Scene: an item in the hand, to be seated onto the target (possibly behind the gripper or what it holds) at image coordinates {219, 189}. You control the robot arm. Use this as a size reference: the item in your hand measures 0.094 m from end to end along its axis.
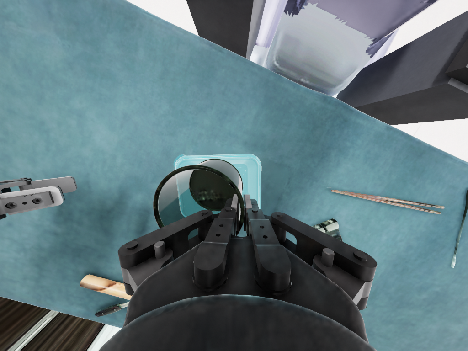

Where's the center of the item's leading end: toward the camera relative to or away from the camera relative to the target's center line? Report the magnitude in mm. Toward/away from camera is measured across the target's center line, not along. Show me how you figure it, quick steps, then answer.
Leading end at [215, 185], target at [219, 189]
Gap along the axis ≈ 12.3 mm
Pushed straight on, it lands at [216, 183]
Its miss has a component of 5.5 px toward the camera
Scale that way ≈ 0.56 px/mm
Offset = 5.5 / 0.56 = 9.8 mm
Answer: 9.8 mm toward
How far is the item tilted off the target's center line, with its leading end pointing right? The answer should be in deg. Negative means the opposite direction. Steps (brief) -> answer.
Leading end at [215, 185]
50 mm back along its center line: [208, 196]
If it were straight, that would be at [210, 198]
The difference has a component of 2.8 px left
At about 0.81 px/mm, that's 2.8 / 0.81 = 3.5 mm
Its back end leans asin(3.5 / 50) = 4° that way, so its leading end points right
Answer: 4
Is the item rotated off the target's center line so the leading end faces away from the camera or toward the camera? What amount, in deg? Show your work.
Leading end at [215, 185]
50 mm back along its center line: [208, 196]
If it were straight, that would be at [210, 198]
The difference has a component of 0.8 px toward the camera
At about 0.74 px/mm, that's 0.8 / 0.74 = 1.1 mm
Its back end leans asin(1.1 / 50) = 1° that way, so its leading end points away from the camera
Answer: 1° away
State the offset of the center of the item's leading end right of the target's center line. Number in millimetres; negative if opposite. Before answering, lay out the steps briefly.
Leading end at [215, 185], target at [219, 189]
Gap along the axis ≈ 12.3 mm
Pushed straight on, it lands at [216, 183]
Its miss has a component of 4.4 px left
Scale that way ≈ 0.6 px/mm
Offset = 4.4 / 0.6 = 7.3 mm
Answer: -7.3
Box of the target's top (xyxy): [190, 169, 246, 208]
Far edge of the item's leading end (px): [207, 208]
